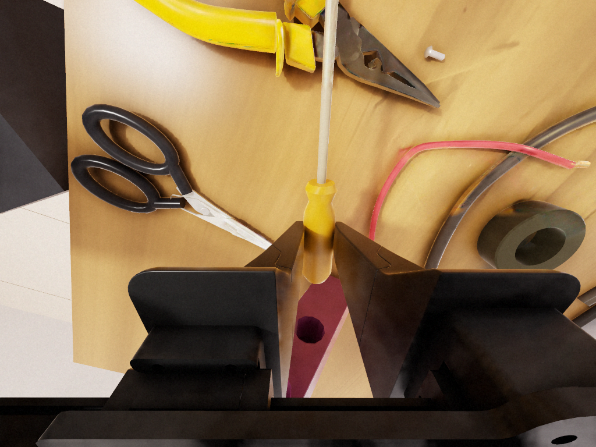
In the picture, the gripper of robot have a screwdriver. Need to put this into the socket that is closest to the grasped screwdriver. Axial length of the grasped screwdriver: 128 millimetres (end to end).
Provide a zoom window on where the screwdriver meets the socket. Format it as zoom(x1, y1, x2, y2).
zoom(190, 170, 390, 370)
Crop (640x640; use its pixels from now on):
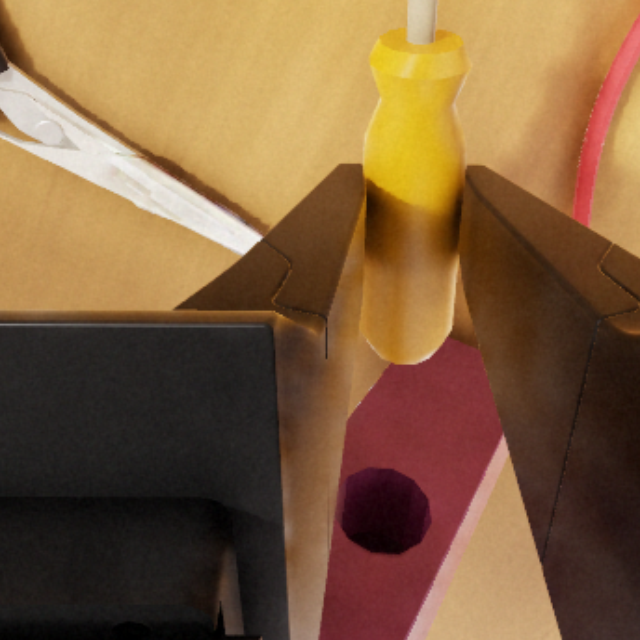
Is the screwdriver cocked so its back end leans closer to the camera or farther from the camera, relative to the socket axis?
closer
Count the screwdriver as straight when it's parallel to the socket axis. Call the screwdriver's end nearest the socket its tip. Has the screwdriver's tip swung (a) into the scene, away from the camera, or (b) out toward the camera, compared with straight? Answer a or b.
a
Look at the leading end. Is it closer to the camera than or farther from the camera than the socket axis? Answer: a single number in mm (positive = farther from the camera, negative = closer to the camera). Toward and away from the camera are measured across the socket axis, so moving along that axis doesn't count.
7.7
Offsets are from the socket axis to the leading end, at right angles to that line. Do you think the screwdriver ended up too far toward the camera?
No
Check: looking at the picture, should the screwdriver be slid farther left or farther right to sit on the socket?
Farther right
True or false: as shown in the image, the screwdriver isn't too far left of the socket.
False
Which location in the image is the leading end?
(403, 345)
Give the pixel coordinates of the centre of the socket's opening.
(382, 508)
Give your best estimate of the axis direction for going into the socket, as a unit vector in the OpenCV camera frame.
[-0.09, 0.89, 0.45]
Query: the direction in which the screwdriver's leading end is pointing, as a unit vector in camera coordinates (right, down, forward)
[0.00, 0.87, 0.49]
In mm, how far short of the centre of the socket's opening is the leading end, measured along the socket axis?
34.3 mm
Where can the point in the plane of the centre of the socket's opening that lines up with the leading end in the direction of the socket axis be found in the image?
(382, 474)
